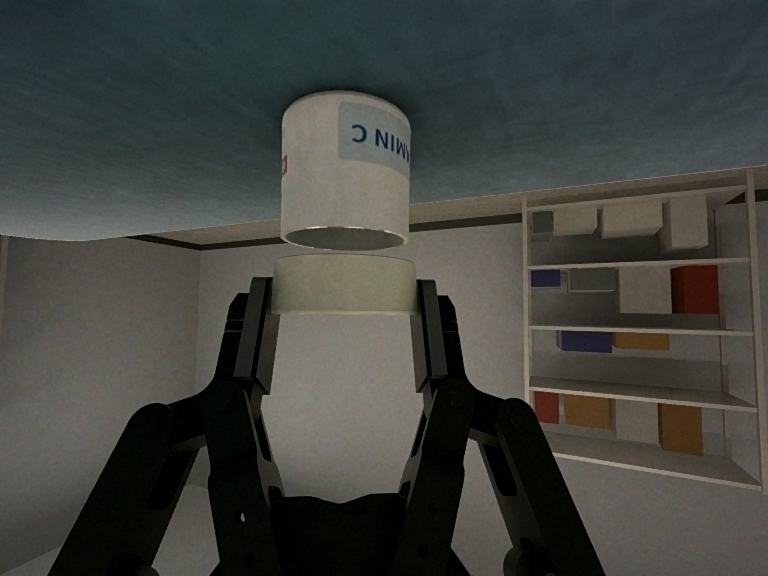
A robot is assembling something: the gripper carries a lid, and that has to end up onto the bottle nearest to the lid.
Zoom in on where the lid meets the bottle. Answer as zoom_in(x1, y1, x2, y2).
zoom_in(220, 170, 450, 400)
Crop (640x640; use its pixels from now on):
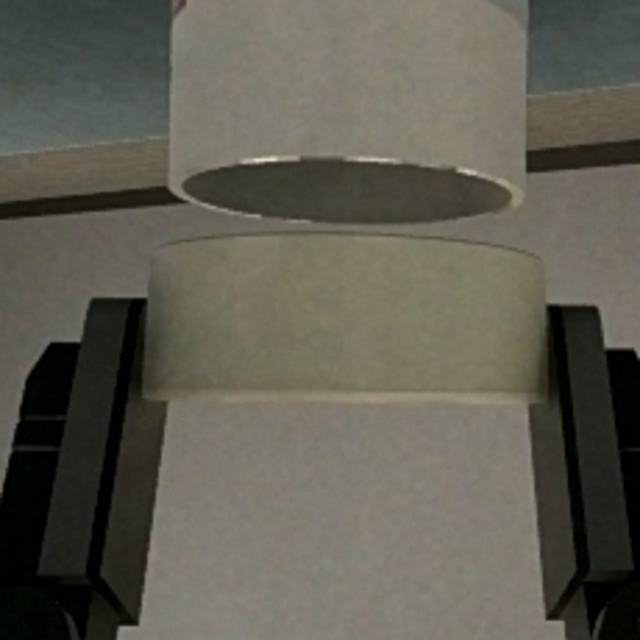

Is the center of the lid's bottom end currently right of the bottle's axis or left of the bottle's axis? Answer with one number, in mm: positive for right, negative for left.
0

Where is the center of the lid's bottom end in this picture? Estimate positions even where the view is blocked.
(352, 262)

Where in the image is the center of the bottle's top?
(349, 196)

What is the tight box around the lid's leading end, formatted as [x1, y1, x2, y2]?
[152, 230, 545, 283]

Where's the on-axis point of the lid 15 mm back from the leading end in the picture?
(350, 371)

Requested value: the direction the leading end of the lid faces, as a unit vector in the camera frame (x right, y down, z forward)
[0.01, -1.00, 0.06]

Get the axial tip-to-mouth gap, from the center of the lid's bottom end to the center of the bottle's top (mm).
9 mm

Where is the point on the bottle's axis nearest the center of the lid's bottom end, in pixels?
(348, 262)

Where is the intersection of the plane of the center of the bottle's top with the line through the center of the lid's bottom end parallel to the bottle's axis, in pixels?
(353, 196)
